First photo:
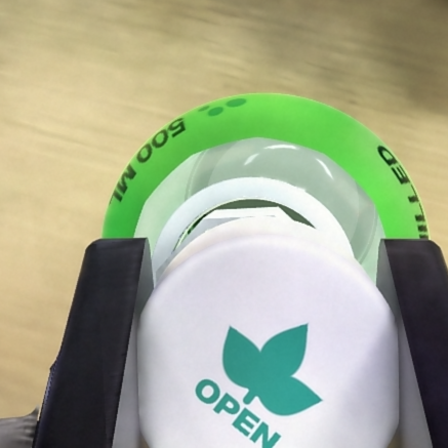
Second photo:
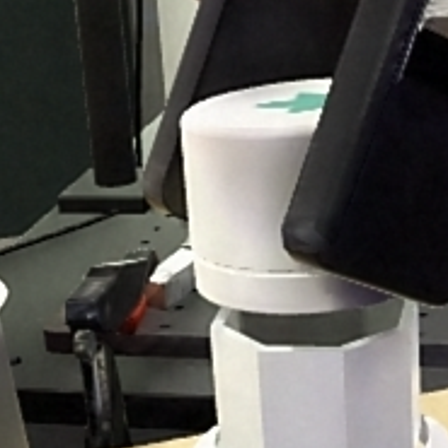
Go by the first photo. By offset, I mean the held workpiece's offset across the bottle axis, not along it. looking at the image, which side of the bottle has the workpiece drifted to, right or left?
right
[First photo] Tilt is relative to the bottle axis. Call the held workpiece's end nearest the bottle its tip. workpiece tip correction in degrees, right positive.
3
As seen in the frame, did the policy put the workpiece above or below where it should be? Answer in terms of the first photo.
Below
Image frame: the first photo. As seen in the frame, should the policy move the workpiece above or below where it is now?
Above
